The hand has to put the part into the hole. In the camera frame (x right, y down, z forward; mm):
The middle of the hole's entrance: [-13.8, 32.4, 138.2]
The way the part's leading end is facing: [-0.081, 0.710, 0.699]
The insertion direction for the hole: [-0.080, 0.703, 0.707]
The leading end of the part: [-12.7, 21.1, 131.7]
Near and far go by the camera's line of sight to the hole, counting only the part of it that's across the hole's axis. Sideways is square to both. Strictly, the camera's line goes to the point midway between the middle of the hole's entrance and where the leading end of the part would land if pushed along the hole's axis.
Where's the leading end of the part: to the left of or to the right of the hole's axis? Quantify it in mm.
0.3 mm right
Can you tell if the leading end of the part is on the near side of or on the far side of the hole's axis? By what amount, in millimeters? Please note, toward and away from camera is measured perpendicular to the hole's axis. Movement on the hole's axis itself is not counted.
3.4 mm to the far side
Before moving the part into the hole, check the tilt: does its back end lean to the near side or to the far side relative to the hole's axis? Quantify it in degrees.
1° to the far side
